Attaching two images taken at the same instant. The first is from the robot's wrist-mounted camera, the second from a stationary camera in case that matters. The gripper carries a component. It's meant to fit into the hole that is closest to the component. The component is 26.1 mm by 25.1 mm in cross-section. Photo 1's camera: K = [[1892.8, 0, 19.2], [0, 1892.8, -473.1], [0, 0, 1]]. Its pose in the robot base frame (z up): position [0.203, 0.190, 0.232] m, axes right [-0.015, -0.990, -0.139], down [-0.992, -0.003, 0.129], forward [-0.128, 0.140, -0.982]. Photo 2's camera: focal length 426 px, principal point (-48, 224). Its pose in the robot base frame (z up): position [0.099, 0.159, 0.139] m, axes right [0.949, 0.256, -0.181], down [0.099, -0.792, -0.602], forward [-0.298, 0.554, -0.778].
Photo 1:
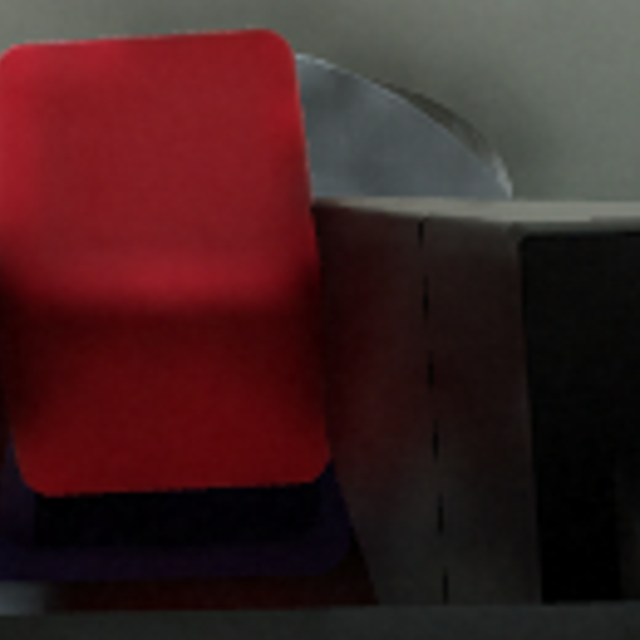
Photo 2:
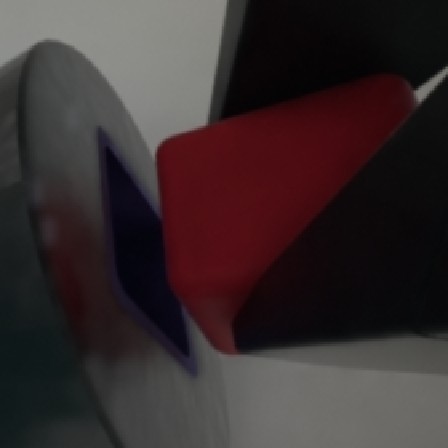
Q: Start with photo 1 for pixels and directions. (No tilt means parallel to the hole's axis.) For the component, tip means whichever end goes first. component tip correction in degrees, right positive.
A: 4.8

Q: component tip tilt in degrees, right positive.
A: -4.8

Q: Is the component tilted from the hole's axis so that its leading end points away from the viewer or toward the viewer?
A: Toward

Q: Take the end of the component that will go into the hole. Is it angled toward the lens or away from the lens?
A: Toward the lens

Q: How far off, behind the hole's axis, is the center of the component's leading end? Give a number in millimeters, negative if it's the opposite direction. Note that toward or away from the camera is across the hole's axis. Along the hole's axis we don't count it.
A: -0.9

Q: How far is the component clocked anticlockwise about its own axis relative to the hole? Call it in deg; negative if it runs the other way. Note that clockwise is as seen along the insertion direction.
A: 3.0

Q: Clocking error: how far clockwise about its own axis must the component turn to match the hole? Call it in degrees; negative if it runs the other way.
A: 3.0

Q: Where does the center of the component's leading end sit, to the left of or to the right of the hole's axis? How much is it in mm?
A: 1.7 mm right

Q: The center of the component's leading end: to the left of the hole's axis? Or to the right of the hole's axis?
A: Right

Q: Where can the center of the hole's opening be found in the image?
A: (155, 380)

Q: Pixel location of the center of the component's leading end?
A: (169, 353)

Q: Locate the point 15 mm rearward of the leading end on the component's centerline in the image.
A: (156, 243)

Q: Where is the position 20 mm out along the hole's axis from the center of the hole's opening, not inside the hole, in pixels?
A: (120, 250)

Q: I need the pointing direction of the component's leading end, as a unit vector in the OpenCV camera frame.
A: [0.11, 0.83, 0.54]

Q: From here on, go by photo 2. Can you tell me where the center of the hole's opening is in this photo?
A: (147, 250)

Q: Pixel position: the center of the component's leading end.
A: (181, 250)

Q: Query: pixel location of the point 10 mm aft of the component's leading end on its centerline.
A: (262, 238)

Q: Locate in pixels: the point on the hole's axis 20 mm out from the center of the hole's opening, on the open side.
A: (302, 211)

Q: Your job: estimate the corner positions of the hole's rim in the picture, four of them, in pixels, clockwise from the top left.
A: (103, 138), (166, 228), (192, 363), (117, 285)

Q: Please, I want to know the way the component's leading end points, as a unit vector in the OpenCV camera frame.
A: [-0.78, 0.21, 0.59]

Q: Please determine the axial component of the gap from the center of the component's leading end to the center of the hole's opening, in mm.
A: 5.0

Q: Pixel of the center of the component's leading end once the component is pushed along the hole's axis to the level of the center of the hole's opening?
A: (148, 258)

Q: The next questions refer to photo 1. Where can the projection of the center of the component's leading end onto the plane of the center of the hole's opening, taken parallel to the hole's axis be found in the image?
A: (176, 384)

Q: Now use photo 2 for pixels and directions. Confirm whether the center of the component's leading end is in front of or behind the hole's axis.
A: In front
